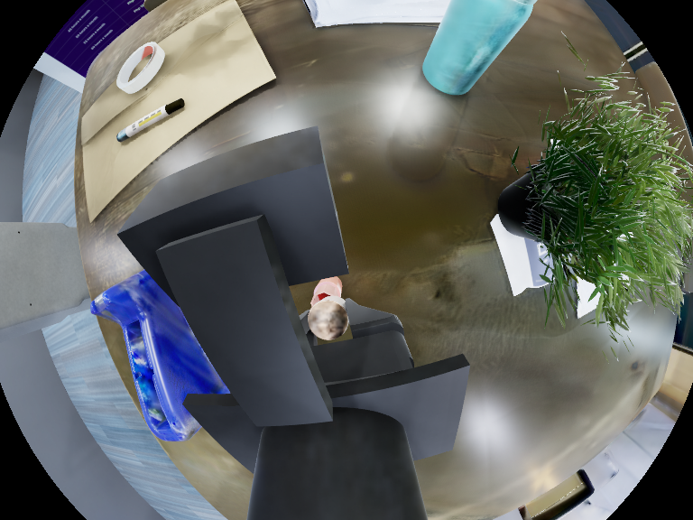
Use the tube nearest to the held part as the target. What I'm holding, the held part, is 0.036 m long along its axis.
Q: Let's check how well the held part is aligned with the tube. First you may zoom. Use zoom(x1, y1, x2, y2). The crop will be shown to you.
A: zoom(270, 250, 370, 350)
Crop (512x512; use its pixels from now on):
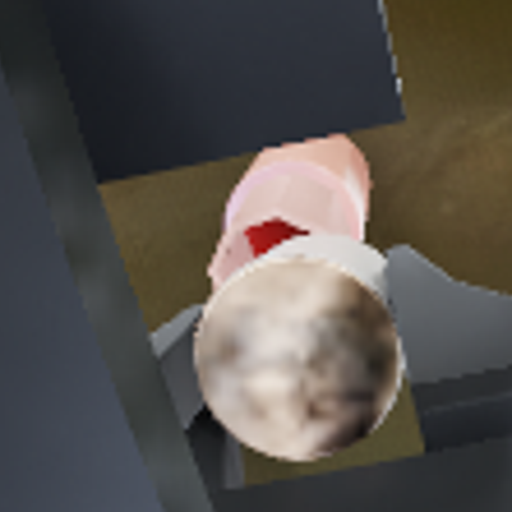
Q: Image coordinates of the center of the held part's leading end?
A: [324, 319]
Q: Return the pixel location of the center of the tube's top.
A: [275, 273]
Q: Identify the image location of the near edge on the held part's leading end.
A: [350, 236]
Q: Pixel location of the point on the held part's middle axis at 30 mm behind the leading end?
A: [301, 351]
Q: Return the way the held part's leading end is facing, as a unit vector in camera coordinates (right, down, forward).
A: [0.05, 0.07, 1.00]
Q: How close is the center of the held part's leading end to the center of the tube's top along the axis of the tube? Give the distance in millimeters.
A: Hard to tell from this far: probably 0 to 15 mm. A closer look would settle it.
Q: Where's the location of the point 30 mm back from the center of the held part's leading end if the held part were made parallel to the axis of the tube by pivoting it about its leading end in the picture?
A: [310, 385]
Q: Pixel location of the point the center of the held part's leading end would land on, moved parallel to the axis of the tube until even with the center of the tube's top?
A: [327, 306]
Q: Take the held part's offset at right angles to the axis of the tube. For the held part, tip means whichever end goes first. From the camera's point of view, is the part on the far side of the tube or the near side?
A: The far side
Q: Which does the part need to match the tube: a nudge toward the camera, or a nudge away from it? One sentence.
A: It needs a nudge toward the camera.
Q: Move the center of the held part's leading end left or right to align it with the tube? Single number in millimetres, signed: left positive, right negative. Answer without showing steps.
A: 9
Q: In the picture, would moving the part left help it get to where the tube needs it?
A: Yes
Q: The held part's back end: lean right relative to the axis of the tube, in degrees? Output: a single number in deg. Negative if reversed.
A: -4
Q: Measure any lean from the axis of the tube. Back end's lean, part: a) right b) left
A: b
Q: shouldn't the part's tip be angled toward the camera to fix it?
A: yes
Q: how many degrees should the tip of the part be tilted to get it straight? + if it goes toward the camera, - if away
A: +8°
